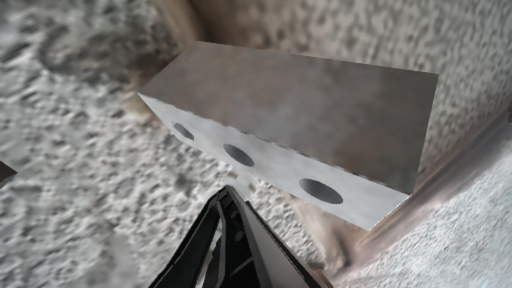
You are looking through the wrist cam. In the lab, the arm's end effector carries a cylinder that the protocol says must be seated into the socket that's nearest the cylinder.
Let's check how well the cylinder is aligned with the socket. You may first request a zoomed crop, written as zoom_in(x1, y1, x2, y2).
zoom_in(190, 100, 300, 210)
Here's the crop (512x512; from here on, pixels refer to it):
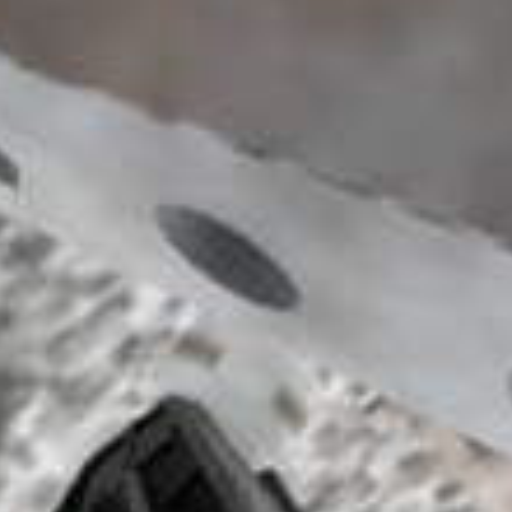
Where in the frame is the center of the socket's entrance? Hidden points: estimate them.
(226, 259)
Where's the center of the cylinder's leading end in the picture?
(262, 346)
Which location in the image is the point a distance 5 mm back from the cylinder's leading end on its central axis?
(240, 382)
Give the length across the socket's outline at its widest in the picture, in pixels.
173 px
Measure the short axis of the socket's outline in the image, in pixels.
54 px
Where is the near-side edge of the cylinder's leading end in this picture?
(276, 331)
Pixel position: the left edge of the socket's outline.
(154, 211)
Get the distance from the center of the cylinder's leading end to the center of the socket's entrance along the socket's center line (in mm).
5.6 mm
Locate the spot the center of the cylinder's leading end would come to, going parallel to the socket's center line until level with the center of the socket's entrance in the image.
(287, 307)
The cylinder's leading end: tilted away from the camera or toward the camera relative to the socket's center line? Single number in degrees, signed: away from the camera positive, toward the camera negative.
-1
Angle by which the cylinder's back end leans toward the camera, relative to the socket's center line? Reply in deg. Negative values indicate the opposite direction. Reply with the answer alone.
-1
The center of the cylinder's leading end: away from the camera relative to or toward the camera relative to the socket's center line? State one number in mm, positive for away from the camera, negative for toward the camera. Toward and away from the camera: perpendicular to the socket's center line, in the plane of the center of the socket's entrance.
2.2
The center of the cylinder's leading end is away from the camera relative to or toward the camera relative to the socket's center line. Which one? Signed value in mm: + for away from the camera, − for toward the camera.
2.2
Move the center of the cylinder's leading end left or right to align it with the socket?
left
